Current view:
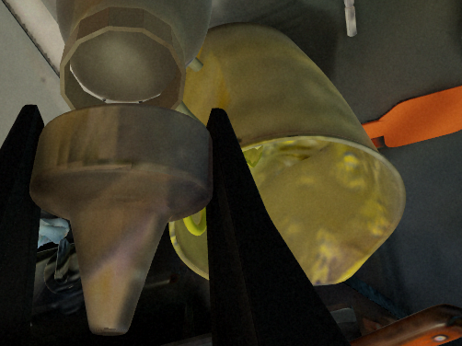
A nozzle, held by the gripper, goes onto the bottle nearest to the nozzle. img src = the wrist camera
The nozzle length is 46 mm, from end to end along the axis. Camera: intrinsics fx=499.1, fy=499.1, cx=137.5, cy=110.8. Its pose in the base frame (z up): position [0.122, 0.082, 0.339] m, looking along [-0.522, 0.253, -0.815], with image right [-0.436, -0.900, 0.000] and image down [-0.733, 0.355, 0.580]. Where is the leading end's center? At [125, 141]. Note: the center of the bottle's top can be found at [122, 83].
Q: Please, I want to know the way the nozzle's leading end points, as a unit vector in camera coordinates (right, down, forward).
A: [0.01, -0.85, 0.52]

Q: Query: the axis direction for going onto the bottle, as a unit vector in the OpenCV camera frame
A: [0.00, -0.58, 0.81]

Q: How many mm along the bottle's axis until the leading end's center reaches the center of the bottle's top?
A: 28.2 mm

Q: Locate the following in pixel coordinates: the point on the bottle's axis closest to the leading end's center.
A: [119, 141]

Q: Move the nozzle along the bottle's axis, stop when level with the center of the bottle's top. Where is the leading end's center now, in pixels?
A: [127, 83]

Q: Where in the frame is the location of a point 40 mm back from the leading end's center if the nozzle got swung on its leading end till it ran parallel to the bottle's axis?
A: [121, 271]

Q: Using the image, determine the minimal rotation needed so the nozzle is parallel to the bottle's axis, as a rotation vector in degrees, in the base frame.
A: [11, 21, 0]

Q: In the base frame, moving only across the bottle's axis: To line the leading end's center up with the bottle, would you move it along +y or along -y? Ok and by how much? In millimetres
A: +y, 1.5 mm

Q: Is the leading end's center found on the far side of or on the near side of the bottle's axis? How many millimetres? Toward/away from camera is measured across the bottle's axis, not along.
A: near side, 0.2 mm

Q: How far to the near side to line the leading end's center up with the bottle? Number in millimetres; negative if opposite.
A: -0.2

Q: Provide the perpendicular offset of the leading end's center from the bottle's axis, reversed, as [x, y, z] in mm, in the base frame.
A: [0.5, 1.5, 0.0]

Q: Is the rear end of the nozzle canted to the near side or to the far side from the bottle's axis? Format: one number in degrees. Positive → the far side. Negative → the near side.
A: +23

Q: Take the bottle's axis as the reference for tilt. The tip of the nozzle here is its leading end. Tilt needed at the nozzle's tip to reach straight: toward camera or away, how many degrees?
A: Away, 23°

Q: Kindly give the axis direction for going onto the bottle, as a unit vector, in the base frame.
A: [0.00, 0.00, -1.00]

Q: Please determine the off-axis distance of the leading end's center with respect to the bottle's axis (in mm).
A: 1.6 mm
